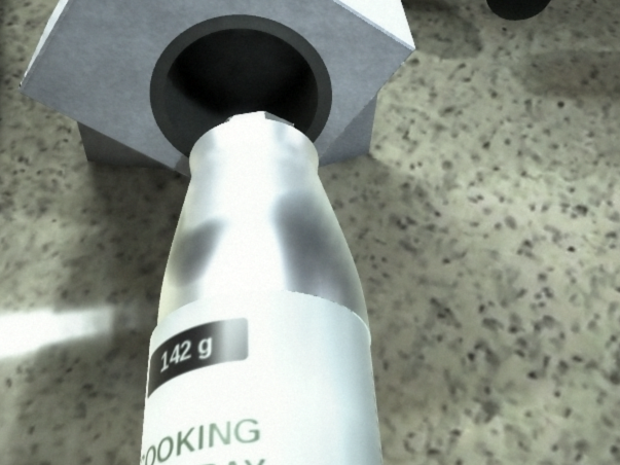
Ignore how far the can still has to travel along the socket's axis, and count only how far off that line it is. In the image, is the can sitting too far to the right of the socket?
Yes
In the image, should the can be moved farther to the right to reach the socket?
No
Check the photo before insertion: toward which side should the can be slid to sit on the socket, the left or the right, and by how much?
The left, 5 mm
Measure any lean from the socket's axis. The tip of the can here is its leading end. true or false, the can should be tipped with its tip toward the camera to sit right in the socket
false
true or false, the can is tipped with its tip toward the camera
true
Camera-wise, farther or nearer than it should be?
Farther
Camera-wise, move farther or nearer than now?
Nearer
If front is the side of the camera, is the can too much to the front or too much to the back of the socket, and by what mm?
Too much to the back, 7 mm.
